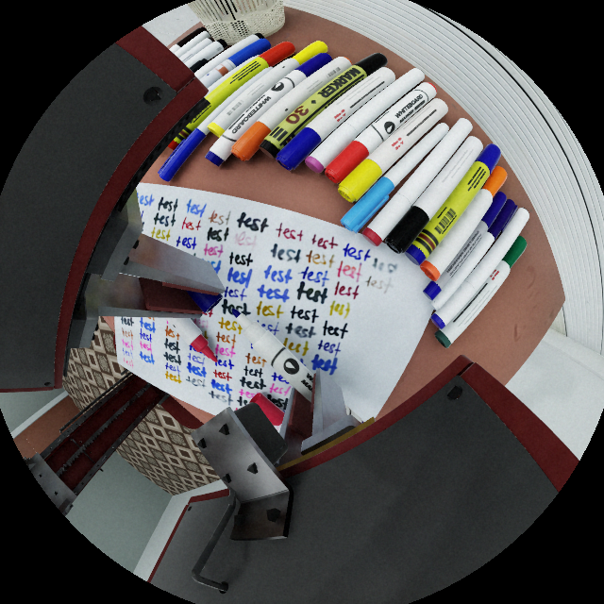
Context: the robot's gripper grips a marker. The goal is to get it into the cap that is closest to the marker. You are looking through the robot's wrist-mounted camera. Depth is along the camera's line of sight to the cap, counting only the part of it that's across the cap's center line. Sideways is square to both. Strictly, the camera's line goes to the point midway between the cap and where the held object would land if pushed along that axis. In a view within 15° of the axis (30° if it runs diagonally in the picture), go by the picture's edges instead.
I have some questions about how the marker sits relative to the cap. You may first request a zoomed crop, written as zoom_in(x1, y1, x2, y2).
zoom_in(160, 270, 260, 370)
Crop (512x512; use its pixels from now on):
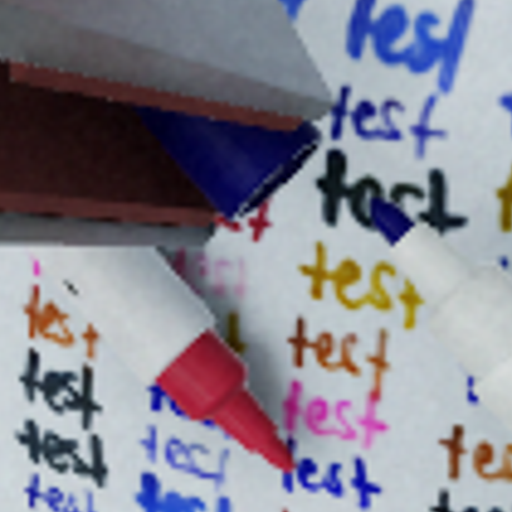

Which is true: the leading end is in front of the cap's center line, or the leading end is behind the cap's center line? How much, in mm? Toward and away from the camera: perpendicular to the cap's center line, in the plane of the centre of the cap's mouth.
Unclear from this view: probably between 2.0 mm in front and 19.0 mm behind. A closer look or another angle would help.

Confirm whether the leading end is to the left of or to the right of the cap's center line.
right

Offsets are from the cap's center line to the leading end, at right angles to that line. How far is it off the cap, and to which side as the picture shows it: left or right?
7.2 mm to the right

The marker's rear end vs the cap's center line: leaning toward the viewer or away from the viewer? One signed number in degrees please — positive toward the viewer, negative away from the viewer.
4

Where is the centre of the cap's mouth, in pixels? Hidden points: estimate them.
[278, 180]

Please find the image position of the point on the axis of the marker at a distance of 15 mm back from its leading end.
[449, 281]

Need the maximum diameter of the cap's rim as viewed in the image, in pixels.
108 px

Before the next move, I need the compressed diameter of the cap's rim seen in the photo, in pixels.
13 px

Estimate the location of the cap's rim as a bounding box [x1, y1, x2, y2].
[238, 143, 318, 217]

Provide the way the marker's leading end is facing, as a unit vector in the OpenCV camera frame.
[-0.68, -0.73, -0.08]

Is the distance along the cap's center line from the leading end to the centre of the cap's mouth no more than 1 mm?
no

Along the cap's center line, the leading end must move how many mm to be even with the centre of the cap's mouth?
9.2 mm

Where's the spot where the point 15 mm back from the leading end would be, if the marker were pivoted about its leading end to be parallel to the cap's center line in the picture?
[448, 282]

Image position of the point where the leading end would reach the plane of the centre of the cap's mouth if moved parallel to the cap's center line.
[323, 146]
